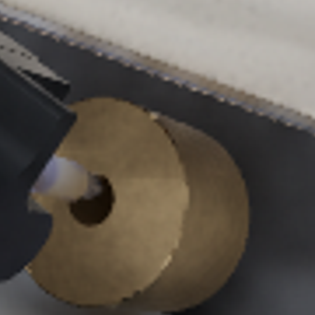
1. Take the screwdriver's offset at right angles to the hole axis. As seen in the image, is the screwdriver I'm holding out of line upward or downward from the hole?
upward
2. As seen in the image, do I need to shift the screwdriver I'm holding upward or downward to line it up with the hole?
downward
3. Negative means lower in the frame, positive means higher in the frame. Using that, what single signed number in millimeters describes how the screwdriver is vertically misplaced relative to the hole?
+3 mm
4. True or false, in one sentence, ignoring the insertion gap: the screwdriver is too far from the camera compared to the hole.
False, it is not too far from the camera.
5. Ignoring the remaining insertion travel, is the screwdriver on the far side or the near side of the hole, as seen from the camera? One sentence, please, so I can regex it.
It is on the near side.
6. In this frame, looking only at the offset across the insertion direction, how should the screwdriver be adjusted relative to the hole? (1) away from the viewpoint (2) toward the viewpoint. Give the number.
1
